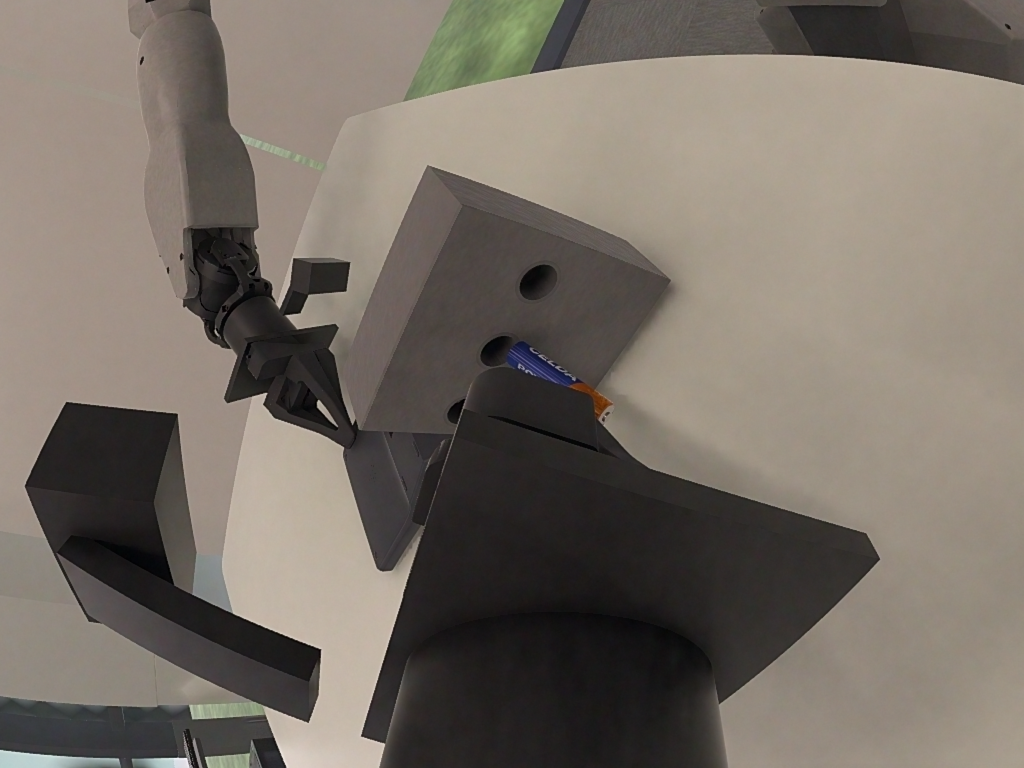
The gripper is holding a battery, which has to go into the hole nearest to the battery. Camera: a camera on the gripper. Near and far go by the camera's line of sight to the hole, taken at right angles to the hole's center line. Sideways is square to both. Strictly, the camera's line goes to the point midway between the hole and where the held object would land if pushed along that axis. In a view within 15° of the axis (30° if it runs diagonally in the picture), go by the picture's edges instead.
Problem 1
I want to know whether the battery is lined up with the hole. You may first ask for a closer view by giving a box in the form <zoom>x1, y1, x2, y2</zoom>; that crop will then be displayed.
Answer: <zoom>430, 260, 570, 400</zoom>
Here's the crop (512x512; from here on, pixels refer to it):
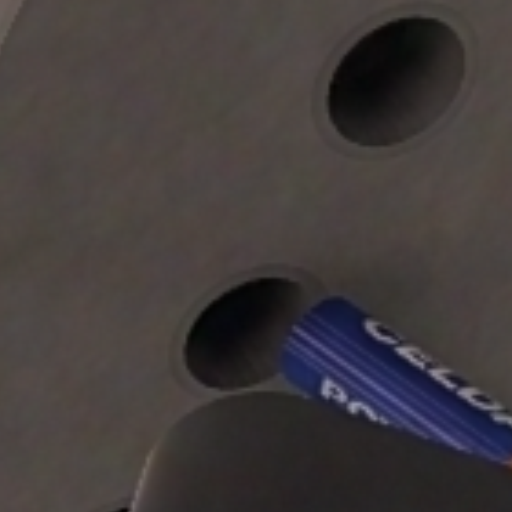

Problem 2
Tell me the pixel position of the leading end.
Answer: x=312, y=337

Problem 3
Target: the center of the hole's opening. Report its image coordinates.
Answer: x=251, y=334

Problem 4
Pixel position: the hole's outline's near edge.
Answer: x=223, y=293

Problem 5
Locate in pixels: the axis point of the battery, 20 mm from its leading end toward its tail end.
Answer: x=455, y=438

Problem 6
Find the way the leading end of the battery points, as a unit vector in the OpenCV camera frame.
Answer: [-0.69, -0.52, 0.51]

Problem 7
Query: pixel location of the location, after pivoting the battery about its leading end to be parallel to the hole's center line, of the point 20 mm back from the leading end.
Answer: x=399, y=468

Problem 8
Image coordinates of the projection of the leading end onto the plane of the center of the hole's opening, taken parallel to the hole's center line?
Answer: x=300, y=318

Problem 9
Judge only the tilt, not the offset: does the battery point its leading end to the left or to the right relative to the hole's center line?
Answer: left

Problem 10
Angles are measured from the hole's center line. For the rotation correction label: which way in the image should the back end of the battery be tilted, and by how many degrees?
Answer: Left, 18°
